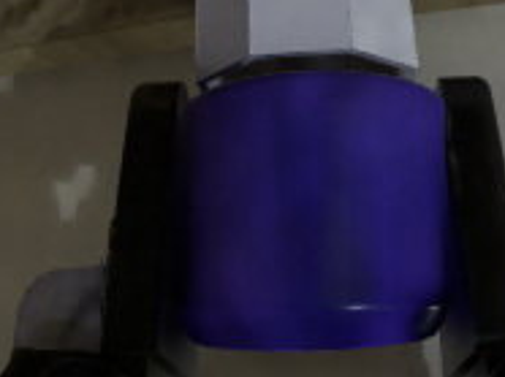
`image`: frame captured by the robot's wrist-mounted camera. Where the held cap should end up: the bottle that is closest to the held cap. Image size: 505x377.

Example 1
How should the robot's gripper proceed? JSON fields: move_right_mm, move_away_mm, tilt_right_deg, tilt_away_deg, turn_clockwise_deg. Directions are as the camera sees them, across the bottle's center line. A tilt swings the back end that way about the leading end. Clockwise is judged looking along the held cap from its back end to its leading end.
{"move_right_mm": -0.3, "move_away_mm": 0.2, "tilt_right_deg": 1, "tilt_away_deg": -1, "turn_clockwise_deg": 0}
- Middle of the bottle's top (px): [309, 89]
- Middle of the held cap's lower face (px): [313, 109]
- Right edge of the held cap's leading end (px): [443, 104]
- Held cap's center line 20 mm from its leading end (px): [317, 257]
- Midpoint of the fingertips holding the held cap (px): [311, 106]
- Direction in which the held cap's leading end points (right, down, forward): [-0.02, -0.96, 0.29]
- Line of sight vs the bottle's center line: 72°
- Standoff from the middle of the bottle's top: 3.0 mm
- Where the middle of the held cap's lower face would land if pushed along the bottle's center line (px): [311, 88]
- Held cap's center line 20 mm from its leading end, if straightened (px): [320, 256]
